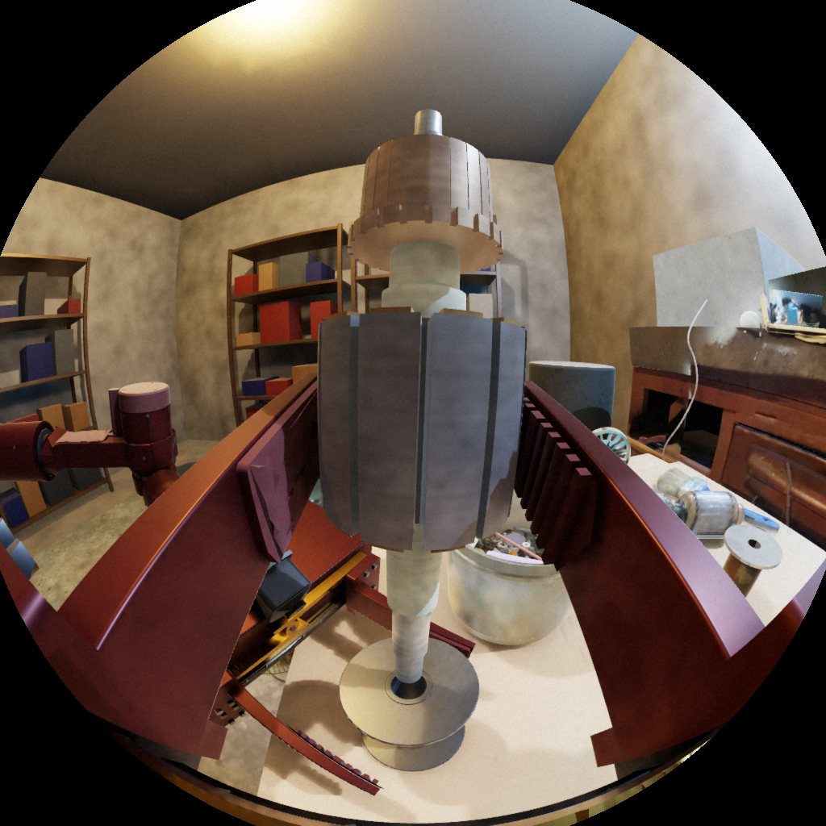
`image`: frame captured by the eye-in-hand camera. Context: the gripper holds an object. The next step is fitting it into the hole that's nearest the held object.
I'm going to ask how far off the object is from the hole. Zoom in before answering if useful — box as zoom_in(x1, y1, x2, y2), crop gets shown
zoom_in(350, 600, 460, 710)
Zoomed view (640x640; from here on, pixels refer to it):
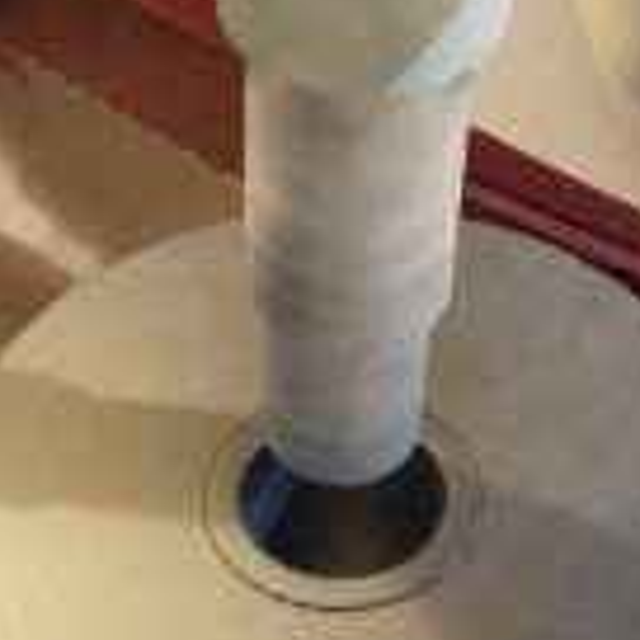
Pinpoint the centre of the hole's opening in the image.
(342, 495)
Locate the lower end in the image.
(341, 433)
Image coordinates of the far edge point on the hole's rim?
(334, 416)
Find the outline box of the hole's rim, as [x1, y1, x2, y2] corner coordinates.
[239, 416, 445, 577]
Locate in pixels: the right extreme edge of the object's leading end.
(417, 429)
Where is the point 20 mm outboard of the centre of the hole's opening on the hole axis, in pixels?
(329, 362)
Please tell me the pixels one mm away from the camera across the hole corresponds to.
11.7
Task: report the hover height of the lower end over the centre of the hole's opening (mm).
6.2 mm
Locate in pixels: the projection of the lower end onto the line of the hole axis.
(338, 458)
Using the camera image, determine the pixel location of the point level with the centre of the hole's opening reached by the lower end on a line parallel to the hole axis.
(344, 471)
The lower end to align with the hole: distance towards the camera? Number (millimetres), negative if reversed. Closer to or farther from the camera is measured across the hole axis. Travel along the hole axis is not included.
+2.0
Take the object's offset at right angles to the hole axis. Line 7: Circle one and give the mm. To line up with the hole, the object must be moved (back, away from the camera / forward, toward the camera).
Forward, toward the camera, 2.0 mm
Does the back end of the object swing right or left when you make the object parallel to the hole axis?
Left
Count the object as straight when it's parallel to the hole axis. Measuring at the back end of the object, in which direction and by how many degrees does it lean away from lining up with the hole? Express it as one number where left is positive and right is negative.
-4°
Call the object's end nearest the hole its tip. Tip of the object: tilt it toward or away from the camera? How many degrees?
Away, 3°
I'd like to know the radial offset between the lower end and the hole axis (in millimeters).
2.1 mm
